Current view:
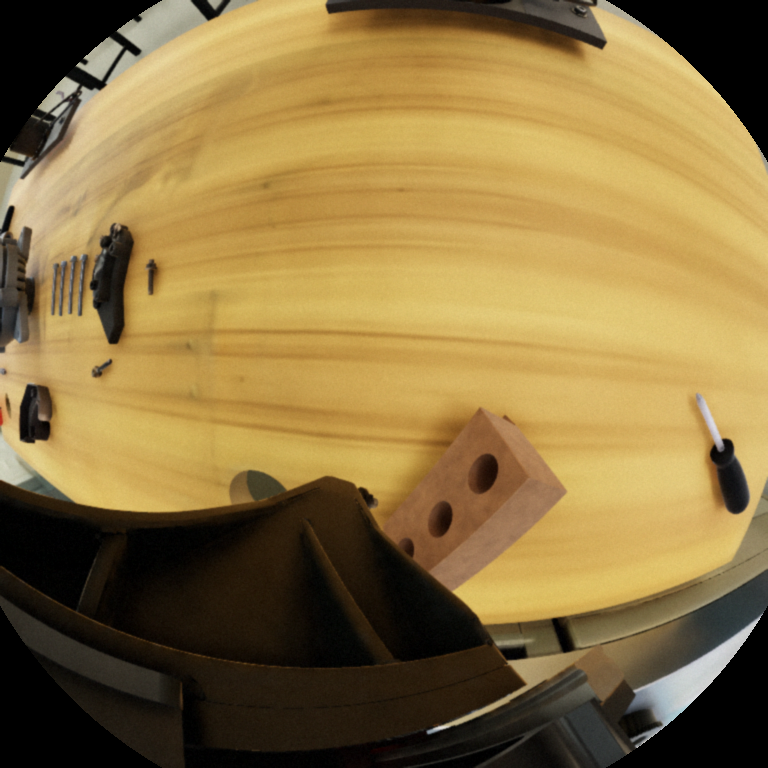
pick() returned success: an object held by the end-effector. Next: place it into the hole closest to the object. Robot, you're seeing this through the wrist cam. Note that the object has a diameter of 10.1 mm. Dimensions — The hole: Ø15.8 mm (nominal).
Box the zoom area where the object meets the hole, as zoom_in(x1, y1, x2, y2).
zoom_in(310, 440, 470, 600)
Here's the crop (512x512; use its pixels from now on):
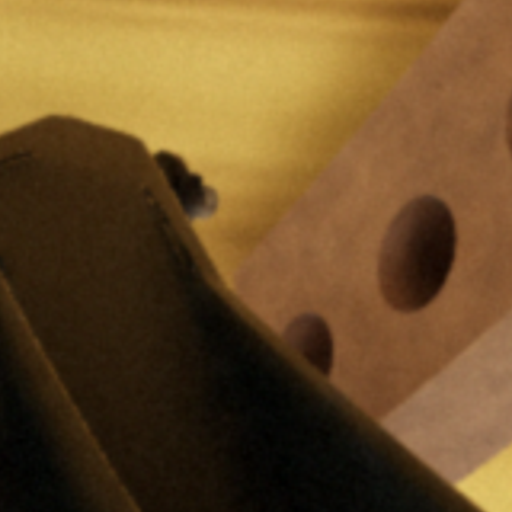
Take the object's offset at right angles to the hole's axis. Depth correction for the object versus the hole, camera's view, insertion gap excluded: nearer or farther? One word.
nearer
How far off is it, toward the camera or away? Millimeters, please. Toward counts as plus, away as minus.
-5 mm
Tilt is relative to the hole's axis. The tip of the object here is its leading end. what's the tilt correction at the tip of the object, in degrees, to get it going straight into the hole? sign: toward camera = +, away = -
+8°
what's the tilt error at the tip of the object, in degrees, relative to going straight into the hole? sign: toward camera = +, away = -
-8°
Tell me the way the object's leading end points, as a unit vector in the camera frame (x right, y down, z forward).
[0.81, 0.36, 0.46]
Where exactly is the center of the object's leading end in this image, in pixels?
[210, 203]
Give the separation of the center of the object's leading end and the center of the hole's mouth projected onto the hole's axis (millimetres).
27 mm
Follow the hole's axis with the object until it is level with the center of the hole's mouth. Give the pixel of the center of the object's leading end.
[390, 250]
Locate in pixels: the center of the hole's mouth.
[415, 253]
